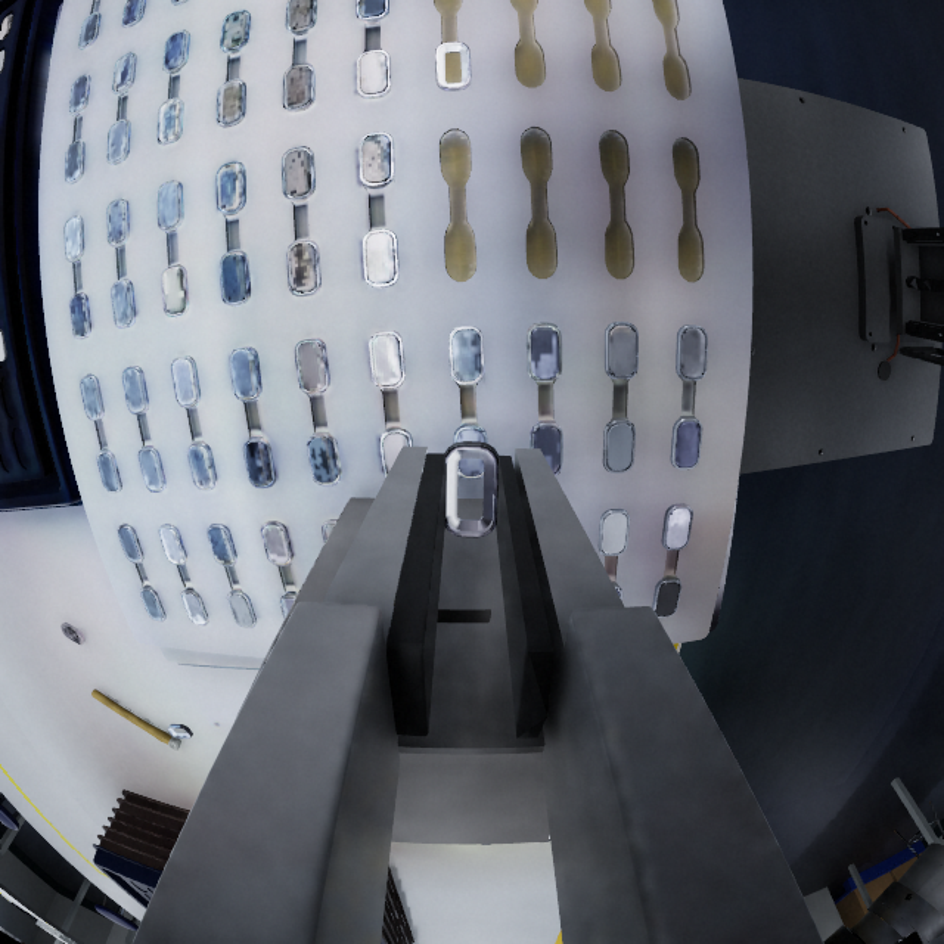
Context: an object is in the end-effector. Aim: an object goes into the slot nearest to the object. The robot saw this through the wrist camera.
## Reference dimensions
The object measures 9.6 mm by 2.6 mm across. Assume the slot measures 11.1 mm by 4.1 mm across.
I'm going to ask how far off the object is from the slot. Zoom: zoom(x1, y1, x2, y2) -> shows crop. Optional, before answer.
zoom(350, 390, 650, 690)
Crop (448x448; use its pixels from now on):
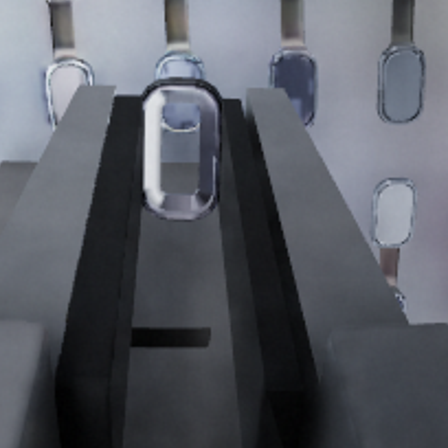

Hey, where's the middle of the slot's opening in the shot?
[165, 337]

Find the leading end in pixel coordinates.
[178, 220]

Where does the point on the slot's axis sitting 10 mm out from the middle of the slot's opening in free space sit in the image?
[165, 268]

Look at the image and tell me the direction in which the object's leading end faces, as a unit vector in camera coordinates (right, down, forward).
[-0.02, 0.98, 0.19]

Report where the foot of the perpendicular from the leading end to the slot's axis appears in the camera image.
[164, 220]

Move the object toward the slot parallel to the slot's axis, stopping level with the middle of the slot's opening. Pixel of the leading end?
[178, 338]

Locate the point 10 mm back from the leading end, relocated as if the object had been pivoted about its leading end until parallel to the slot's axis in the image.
[178, 136]

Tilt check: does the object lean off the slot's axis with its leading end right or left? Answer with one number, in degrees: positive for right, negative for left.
-1

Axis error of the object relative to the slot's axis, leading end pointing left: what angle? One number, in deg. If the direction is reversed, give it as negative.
1

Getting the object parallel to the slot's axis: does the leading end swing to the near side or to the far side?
far side

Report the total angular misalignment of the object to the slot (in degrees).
9
